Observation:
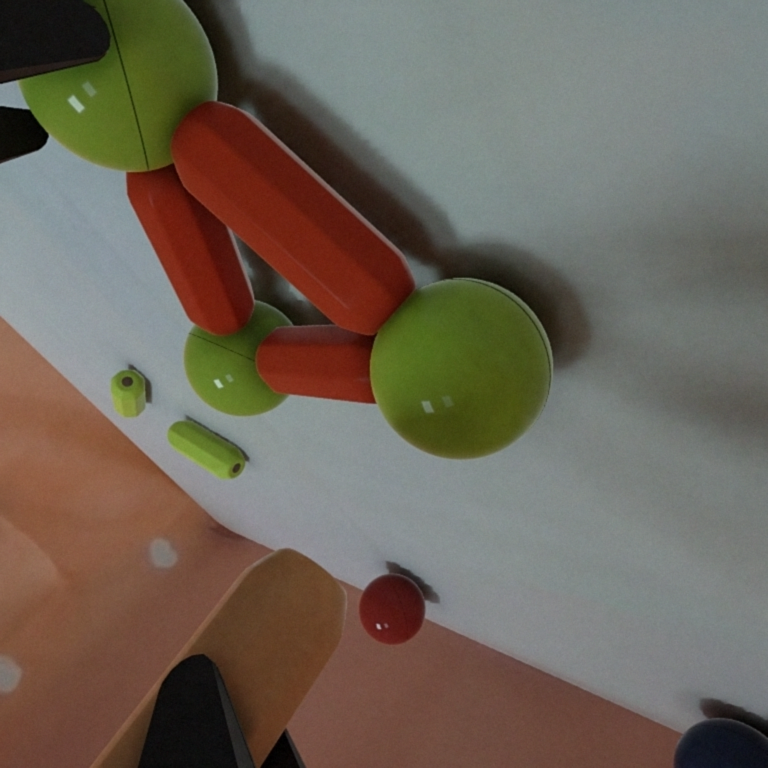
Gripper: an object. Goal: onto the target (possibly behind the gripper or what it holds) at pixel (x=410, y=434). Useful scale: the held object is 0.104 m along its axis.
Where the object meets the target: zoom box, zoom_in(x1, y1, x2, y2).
zoom_in(190, 360, 510, 680)
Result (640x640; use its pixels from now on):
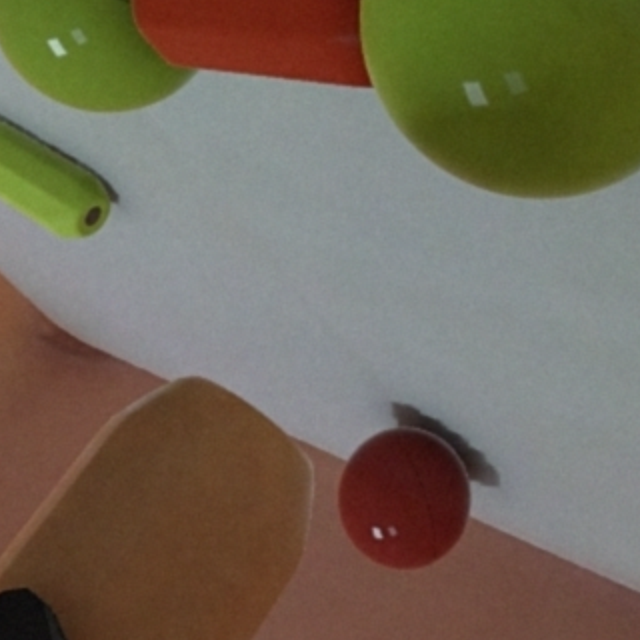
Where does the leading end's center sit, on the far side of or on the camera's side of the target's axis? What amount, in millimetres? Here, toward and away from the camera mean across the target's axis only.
Far side, 1.6 mm
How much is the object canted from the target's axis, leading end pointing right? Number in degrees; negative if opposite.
-1
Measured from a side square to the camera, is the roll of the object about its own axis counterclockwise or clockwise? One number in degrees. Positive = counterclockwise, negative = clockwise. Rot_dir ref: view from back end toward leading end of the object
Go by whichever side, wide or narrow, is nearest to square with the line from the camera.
-13
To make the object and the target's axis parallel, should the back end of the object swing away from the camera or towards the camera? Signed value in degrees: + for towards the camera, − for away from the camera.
-1
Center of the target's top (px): [441, 148]
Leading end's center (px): [426, 175]
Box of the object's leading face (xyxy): [302, 68, 569, 264]
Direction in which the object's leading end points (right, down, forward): [0.54, -0.69, 0.48]
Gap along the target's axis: 2.3 mm
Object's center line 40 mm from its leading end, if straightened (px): [133, 568]
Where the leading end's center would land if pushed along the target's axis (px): [440, 156]
